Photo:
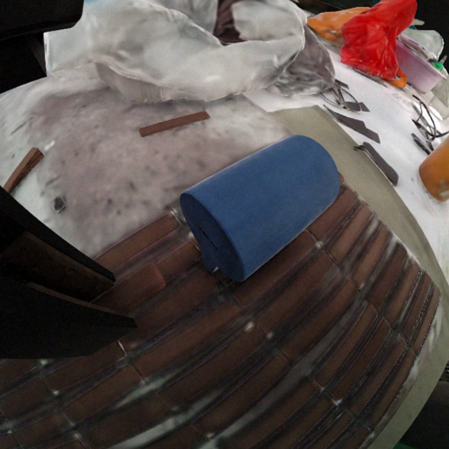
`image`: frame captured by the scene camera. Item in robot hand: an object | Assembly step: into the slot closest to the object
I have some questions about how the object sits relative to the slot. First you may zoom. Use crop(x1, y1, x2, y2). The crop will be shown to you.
crop(90, 180, 260, 350)
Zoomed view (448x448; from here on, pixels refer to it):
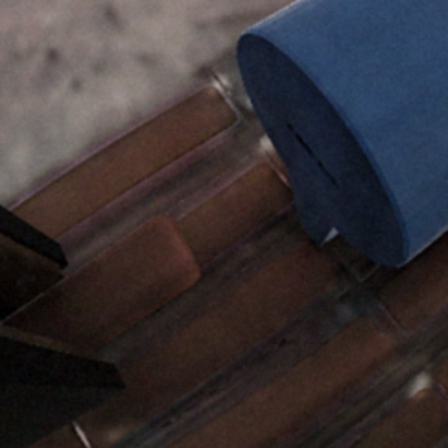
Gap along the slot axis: 22.8 mm
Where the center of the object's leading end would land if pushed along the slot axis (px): x=314, y=151
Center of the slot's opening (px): x=312, y=155
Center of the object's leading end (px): x=184, y=240
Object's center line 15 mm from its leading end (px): x=100, y=296
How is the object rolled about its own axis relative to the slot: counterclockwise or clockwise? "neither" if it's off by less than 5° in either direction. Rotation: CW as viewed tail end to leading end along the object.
Counterclockwise
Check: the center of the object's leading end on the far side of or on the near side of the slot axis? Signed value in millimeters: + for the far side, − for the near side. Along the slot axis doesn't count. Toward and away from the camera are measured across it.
-2.0
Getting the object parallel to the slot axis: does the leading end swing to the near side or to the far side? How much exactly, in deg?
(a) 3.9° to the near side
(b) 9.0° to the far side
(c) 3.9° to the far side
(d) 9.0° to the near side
b
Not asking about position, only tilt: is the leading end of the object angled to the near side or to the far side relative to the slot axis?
Near side
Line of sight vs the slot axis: 75.4°
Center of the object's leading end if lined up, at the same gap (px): x=185, y=241
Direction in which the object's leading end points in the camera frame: [0.82, -0.55, 0.19]
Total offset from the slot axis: 2.0 mm
